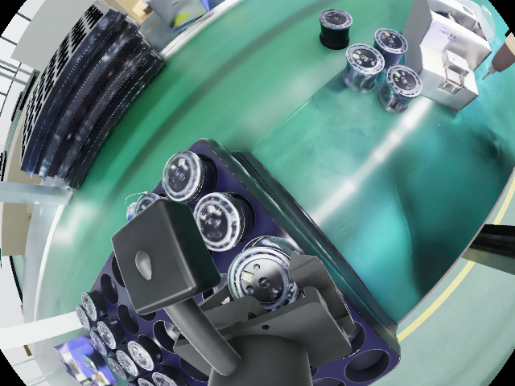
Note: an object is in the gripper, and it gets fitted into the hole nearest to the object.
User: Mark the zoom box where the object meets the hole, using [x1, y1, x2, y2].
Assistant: [190, 200, 320, 330]
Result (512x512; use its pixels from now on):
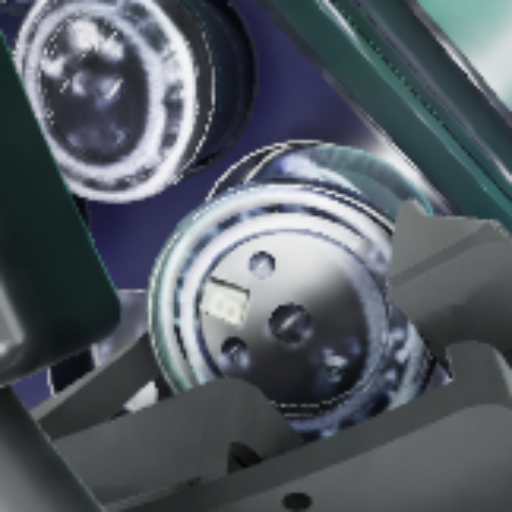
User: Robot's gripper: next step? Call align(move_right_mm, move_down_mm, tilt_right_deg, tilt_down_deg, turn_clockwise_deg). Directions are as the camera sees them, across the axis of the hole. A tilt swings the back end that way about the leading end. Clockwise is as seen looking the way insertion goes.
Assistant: align(-10.5, 2.1, -2, 1, 0)
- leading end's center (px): x=331, y=253
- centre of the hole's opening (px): x=304, y=252
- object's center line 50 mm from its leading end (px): x=304, y=300
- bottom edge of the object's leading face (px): x=329, y=354
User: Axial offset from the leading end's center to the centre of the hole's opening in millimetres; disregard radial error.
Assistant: Unclear from this far: roughly 0 to 24 mm. A closer look would settle it.
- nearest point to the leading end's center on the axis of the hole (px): x=299, y=257
